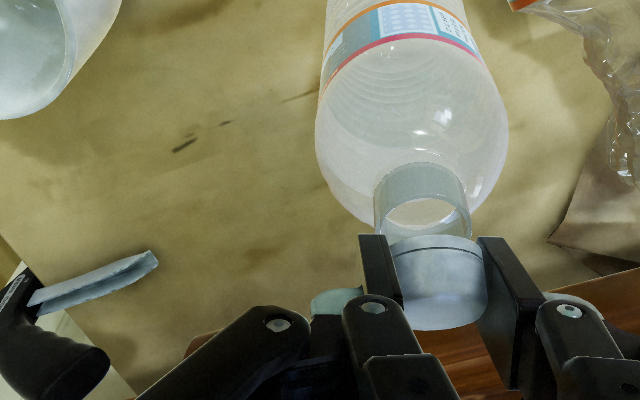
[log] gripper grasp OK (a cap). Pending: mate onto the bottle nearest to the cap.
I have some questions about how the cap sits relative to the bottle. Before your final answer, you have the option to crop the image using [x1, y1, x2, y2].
[320, 150, 520, 350]
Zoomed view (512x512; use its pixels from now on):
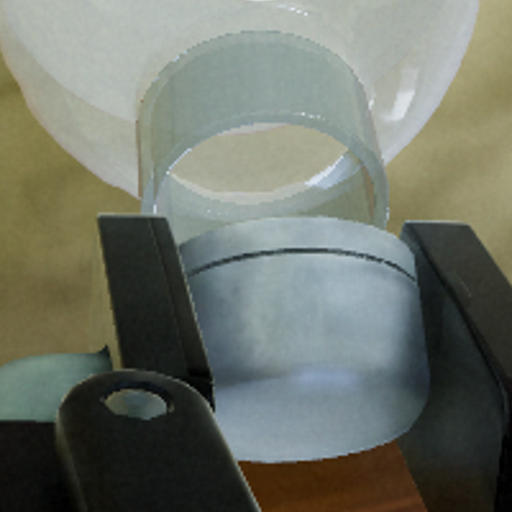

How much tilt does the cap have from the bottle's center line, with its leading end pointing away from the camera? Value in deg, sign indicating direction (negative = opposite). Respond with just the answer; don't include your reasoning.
-25

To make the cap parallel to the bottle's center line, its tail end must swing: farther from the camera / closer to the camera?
Closer

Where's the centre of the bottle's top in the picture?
(265, 213)

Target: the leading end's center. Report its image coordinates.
(279, 275)

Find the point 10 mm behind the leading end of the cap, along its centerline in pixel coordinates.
(289, 368)

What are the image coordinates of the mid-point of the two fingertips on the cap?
(273, 298)

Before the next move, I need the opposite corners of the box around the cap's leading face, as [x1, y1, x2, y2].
[145, 214, 414, 328]

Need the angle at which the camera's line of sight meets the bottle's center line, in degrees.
38

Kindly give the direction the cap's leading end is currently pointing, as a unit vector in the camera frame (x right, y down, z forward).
[-0.01, -0.86, 0.51]

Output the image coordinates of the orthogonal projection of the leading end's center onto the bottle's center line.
(274, 275)

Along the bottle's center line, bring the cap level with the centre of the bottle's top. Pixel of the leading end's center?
(269, 213)
